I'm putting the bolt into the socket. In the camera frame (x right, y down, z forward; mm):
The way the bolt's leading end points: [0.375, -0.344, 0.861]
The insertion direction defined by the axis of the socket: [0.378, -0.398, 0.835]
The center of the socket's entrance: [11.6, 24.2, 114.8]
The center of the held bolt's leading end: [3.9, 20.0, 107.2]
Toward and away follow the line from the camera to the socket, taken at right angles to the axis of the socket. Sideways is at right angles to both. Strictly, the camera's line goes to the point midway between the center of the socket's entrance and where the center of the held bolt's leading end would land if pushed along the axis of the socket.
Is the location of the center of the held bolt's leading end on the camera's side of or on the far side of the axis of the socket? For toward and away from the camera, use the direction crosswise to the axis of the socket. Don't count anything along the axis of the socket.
Camera's side

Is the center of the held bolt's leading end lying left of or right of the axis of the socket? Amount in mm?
Left, 7.4 mm

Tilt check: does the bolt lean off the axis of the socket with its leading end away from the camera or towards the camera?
Away
